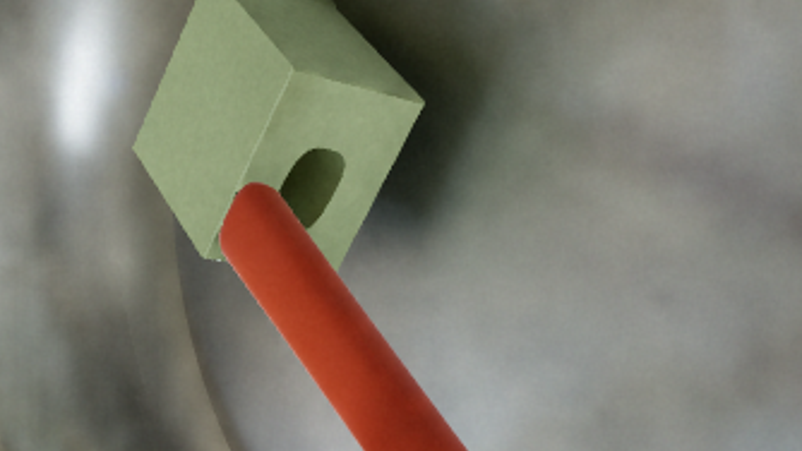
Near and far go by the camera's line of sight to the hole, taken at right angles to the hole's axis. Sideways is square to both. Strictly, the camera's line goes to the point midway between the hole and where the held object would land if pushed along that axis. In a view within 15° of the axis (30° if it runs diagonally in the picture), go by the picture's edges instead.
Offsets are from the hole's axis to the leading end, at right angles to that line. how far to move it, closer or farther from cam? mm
farther, 20 mm
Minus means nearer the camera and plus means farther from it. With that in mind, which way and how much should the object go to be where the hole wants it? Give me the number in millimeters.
+20 mm
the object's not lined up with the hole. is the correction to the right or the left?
to the right
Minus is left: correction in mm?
13 mm
